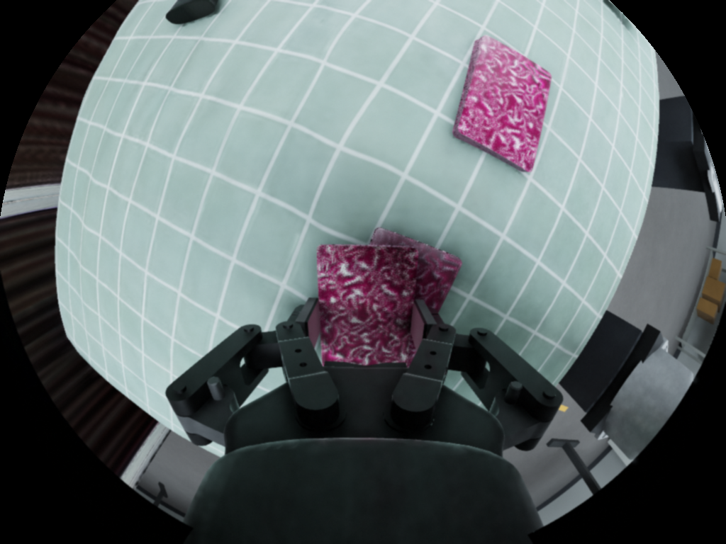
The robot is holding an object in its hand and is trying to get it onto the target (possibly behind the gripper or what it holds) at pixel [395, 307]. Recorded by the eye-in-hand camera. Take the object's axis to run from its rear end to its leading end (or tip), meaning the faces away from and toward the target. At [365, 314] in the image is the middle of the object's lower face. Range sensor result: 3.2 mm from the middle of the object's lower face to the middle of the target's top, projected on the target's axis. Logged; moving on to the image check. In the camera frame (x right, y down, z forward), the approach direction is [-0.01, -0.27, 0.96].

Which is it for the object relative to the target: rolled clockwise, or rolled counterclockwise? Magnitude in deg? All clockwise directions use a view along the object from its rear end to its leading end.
19° counterclockwise

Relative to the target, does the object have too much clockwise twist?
No.

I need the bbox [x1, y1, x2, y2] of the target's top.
[335, 228, 453, 369]

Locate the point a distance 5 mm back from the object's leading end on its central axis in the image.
[365, 318]

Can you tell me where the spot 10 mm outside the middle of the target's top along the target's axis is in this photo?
[397, 314]

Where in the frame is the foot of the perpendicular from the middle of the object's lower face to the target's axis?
[396, 309]

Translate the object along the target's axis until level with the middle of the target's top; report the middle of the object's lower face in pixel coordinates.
[365, 312]
